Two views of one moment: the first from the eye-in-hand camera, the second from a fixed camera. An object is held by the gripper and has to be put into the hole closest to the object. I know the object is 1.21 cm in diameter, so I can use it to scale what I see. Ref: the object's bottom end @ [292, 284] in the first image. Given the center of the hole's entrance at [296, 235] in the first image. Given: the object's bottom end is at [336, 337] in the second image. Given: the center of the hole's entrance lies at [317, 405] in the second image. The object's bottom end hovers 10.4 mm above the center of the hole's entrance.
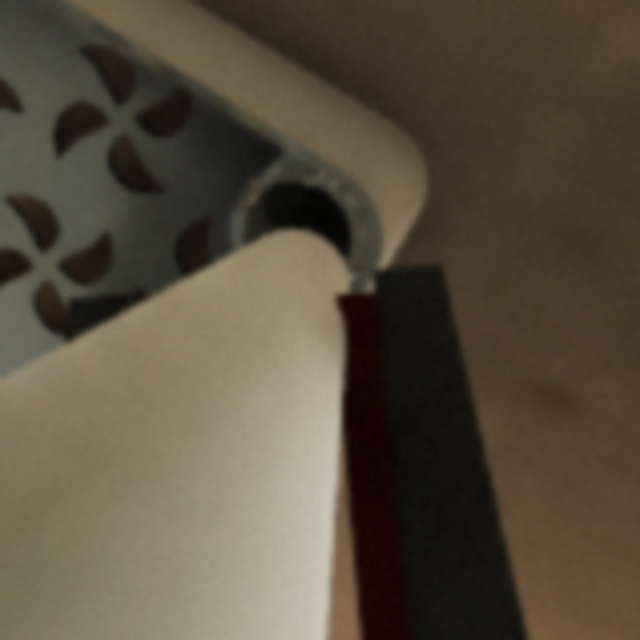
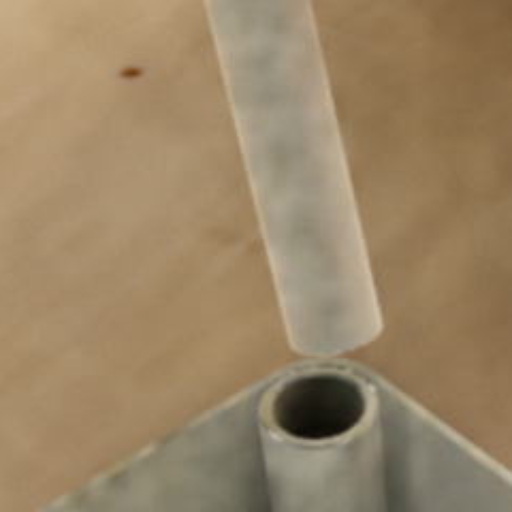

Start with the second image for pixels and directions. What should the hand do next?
Tilt the object's rear end 7° right and 19° toward the camera, pivoting on its leading end. Shift the object 3 mm left and 1 mm toward the camera. Then push it straight in.
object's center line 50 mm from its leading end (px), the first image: [273, 315]
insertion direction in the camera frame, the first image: [0.41, -0.22, 0.88]
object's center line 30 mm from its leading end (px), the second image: [284, 115]
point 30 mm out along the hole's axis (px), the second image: [298, 223]
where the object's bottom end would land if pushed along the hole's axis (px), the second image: [342, 396]
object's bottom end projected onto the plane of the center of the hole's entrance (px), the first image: [318, 257]

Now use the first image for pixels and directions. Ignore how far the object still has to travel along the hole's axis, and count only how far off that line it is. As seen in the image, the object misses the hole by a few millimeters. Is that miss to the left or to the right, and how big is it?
To the right, 3 mm
